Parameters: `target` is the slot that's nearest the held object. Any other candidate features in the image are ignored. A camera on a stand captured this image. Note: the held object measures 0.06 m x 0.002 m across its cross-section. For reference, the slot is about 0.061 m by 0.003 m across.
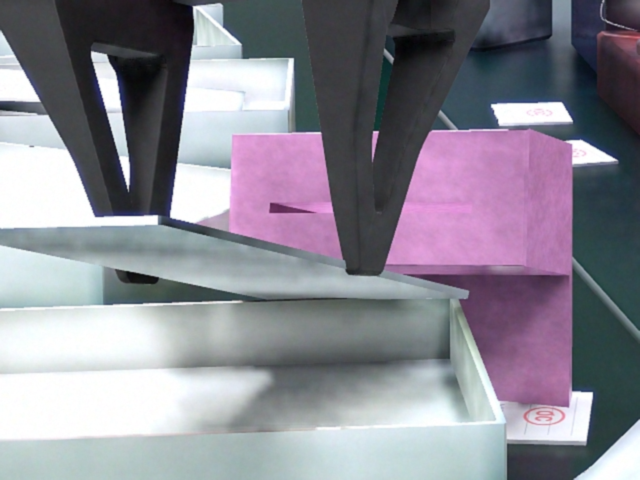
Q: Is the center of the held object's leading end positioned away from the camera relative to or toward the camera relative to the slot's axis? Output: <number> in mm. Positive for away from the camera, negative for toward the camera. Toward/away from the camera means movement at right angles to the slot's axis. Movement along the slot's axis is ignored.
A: -14.6
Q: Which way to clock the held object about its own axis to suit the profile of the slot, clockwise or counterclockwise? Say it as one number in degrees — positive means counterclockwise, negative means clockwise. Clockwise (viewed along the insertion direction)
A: -0.6
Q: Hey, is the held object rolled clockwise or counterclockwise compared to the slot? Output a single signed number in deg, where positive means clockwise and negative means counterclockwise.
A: -0.6
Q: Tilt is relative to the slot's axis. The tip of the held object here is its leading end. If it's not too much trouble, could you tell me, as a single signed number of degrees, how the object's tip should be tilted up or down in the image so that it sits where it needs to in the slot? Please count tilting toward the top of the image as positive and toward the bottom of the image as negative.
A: +1.7°
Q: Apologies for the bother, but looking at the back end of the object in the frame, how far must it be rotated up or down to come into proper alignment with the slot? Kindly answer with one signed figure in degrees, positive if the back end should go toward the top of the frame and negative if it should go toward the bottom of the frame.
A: -1.7°
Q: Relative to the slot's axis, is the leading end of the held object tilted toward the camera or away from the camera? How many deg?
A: toward, 4.6°
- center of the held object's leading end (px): (368, 295)
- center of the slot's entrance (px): (369, 207)
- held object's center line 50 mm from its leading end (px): (279, 276)
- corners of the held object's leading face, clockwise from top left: (270, 292), (470, 291), (469, 298), (270, 300)
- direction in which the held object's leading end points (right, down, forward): [0.46, 0.12, 0.88]
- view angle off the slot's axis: 22.7°
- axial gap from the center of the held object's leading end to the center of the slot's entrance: 24.3 mm
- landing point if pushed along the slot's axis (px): (401, 300)
